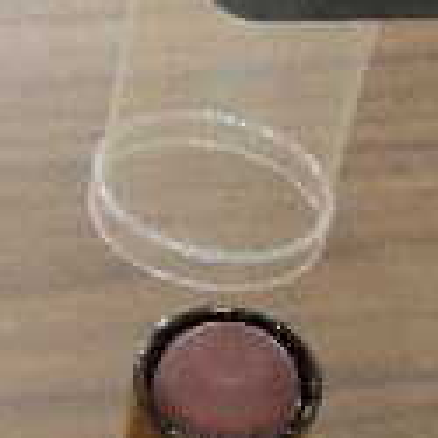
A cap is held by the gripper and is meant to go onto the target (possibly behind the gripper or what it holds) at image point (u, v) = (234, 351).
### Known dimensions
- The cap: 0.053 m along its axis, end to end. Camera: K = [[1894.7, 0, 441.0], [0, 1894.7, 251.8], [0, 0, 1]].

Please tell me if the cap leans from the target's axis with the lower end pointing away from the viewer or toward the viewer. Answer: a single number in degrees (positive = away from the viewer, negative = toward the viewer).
-9.2

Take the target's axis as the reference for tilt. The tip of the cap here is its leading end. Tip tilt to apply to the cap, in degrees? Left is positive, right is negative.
-2.1°

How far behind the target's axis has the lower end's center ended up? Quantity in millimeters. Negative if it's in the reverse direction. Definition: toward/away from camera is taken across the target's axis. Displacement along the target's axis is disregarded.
+4.8

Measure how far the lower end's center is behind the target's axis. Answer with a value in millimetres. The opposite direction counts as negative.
+4.8

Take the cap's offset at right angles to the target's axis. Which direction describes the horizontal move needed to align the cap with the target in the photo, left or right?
Right

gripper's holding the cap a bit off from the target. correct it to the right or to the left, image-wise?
to the right
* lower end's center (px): (208, 214)
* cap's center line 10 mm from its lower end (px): (232, 106)
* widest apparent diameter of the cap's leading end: 241 px
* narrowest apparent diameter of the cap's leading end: 144 px
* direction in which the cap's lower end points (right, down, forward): [-0.25, 0.77, 0.59]
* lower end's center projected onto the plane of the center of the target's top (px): (193, 296)
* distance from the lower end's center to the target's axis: 6.2 mm
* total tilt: 9.5°
